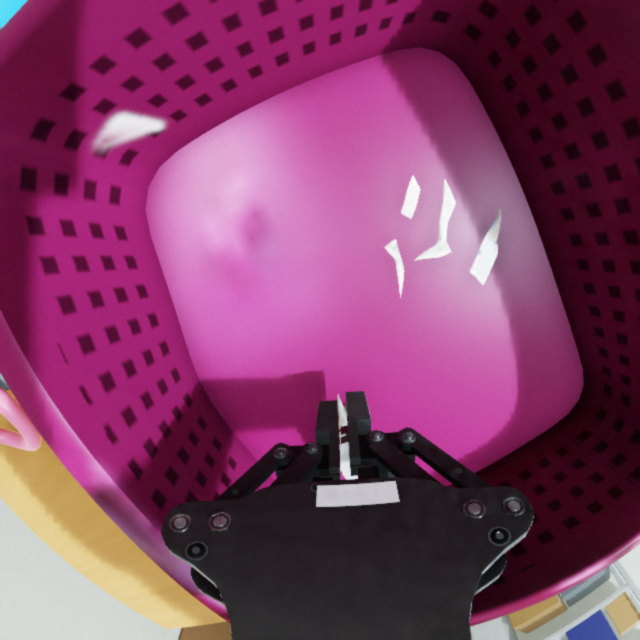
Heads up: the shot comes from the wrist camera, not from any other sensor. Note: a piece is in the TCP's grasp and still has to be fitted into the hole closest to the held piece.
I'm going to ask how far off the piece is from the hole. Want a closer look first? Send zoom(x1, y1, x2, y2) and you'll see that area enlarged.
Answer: zoom(300, 380, 400, 480)
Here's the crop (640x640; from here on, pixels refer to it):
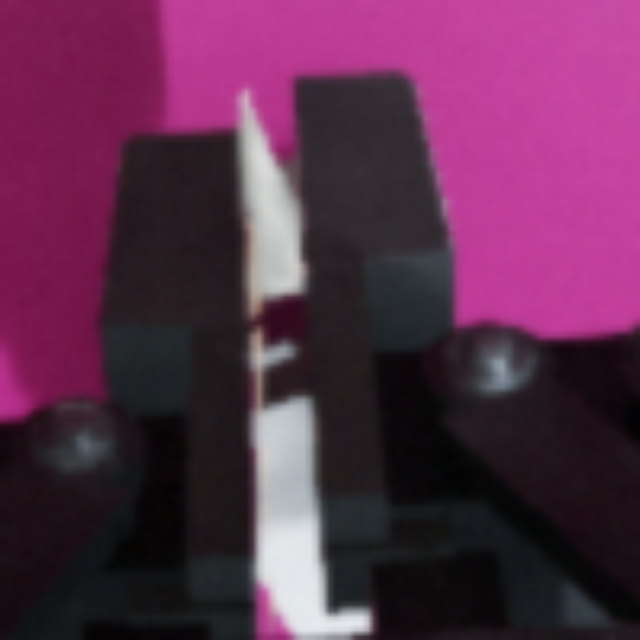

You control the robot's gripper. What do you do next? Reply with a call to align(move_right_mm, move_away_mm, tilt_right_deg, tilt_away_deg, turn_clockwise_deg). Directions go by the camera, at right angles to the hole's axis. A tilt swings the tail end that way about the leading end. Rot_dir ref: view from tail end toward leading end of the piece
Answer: align(-2.7, 2.1, -13, 8, 0)
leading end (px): (279, 295)
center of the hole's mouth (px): (264, 358)
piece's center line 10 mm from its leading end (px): (257, 168)
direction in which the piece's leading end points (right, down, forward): [0.17, 0.93, 0.32]
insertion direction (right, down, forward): [0.41, 0.89, 0.22]
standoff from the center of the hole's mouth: 5.1 mm
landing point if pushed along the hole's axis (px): (309, 355)
